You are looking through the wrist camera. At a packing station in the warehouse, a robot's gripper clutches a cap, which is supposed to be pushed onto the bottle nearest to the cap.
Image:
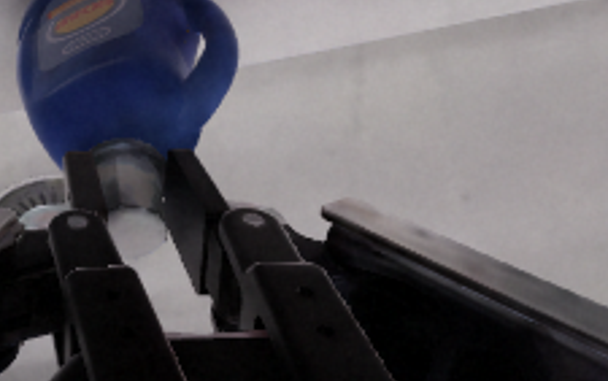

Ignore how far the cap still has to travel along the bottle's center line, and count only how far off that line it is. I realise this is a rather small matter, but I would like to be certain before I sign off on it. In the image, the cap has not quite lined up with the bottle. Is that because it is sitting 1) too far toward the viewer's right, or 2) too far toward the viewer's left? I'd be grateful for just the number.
2
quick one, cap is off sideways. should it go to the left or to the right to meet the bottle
to the right
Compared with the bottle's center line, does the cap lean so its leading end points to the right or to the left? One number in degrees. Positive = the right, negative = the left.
1
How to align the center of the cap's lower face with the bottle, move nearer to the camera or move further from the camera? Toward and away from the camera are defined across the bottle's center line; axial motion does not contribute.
Nearer
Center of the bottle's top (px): [125, 158]
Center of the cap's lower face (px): [121, 173]
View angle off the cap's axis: 41 degrees
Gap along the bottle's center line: 4.4 mm
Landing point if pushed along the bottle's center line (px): [119, 163]
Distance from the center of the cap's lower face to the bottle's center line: 2.6 mm
